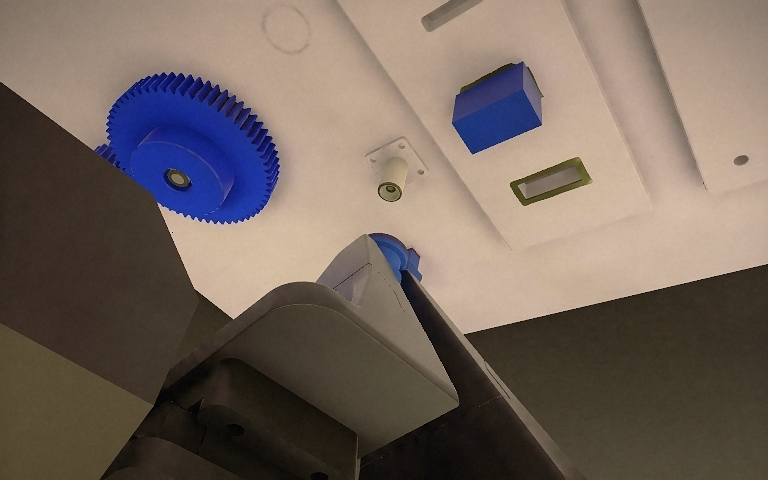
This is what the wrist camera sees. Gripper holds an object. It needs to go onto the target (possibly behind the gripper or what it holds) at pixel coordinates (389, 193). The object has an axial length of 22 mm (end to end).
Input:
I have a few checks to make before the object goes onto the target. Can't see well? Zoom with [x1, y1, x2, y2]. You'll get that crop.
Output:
[310, 100, 480, 270]
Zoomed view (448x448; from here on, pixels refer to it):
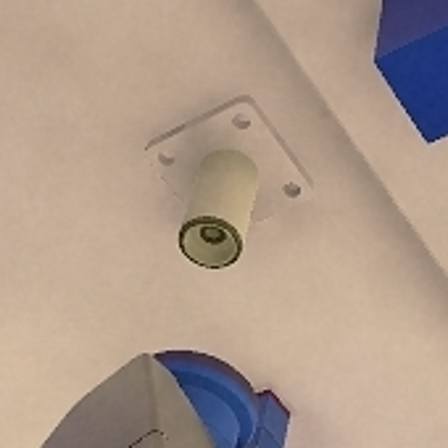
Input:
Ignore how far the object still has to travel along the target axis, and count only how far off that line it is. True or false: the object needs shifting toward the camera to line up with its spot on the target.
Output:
False
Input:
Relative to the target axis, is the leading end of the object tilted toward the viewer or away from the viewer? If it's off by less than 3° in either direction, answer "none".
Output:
none
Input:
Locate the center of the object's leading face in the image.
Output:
x=194, y=393
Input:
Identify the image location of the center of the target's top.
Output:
x=209, y=245
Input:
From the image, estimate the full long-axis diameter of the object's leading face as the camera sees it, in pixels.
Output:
134 px
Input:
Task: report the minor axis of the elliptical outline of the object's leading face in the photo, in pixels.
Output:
88 px
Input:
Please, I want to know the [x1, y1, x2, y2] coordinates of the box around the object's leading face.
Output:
[128, 345, 260, 439]
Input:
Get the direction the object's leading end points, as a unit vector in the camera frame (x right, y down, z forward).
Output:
[0.19, -0.70, 0.68]
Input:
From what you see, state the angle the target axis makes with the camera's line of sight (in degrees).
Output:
41.5°
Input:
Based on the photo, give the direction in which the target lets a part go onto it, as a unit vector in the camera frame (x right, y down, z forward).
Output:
[0.18, -0.71, 0.69]
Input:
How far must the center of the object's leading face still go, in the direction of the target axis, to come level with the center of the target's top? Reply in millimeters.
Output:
31.8 mm
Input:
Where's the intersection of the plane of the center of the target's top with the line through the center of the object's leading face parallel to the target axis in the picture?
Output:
x=240, y=209
